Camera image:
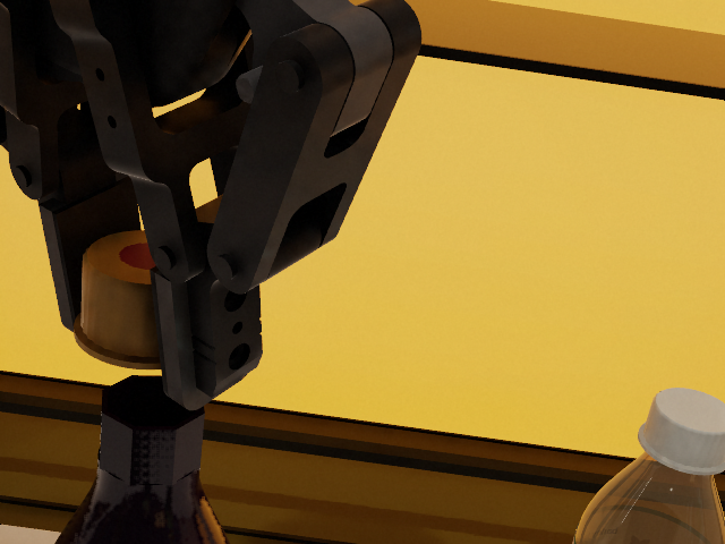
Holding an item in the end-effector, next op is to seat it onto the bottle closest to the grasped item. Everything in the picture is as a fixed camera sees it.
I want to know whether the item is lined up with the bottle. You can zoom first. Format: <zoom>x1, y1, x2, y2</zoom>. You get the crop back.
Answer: <zoom>50, 220, 340, 510</zoom>
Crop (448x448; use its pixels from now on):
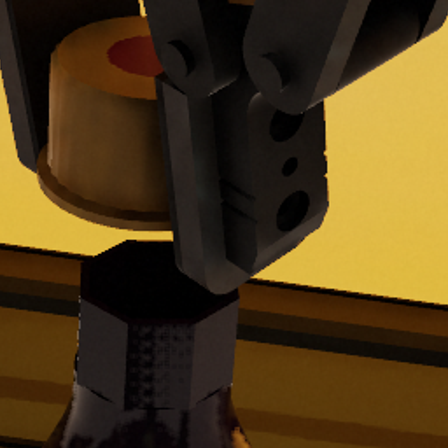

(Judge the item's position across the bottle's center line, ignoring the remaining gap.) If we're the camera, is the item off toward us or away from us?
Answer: toward us

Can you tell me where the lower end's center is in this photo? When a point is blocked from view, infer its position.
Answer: (149, 174)

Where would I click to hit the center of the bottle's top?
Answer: (160, 279)

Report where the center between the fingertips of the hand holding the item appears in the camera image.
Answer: (162, 169)

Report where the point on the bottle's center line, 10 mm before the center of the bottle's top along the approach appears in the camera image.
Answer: (163, 225)

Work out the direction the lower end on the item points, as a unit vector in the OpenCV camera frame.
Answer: [-0.13, 0.89, 0.43]

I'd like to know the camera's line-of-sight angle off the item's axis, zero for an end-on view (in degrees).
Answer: 60°

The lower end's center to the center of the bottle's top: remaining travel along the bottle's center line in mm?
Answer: 20.4 mm

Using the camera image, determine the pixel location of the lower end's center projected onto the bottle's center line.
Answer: (167, 167)

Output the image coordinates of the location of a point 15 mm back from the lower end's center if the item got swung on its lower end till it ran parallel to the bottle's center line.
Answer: (154, 86)

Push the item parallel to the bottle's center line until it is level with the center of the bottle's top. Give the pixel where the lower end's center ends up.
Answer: (142, 287)
